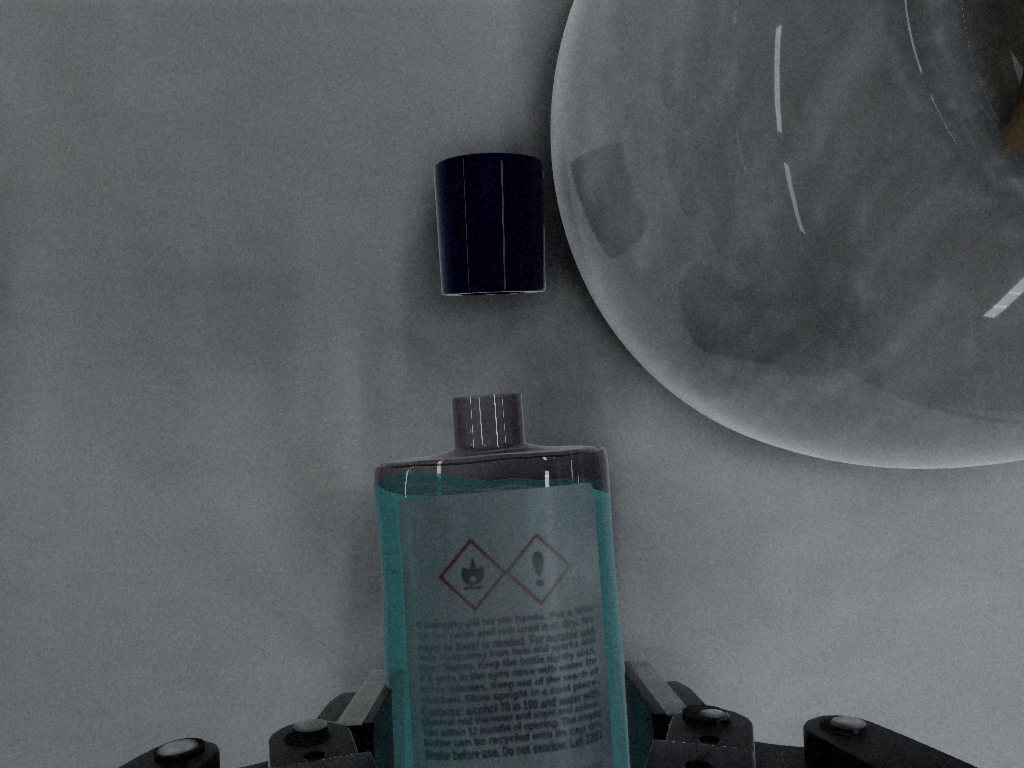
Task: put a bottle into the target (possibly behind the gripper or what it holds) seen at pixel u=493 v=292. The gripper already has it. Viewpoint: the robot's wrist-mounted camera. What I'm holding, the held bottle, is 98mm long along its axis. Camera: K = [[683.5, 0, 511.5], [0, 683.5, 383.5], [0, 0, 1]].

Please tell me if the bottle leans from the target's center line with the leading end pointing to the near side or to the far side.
far side
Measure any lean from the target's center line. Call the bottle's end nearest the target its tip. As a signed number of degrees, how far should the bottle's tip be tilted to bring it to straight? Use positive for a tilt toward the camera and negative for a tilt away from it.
+8°
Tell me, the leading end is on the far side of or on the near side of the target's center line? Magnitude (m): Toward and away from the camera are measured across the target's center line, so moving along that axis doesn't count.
Can't tell exactly from this view: probably between 0.0130 m to the near side and 0.0090 m to the far side. I'd look again from closer, or from another side.
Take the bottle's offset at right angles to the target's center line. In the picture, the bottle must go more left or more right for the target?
More right
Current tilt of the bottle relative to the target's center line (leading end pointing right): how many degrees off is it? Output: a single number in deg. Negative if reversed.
-1
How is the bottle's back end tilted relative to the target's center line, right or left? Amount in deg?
right, 1 degree
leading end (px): (486, 396)
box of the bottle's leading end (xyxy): [451, 393, 521, 398]
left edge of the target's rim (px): (458, 294)
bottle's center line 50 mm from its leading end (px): (503, 634)
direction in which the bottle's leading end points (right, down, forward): [-0.07, -1.00, 0.05]
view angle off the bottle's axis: 88 degrees
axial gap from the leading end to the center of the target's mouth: 0.0219 m
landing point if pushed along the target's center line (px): (480, 292)
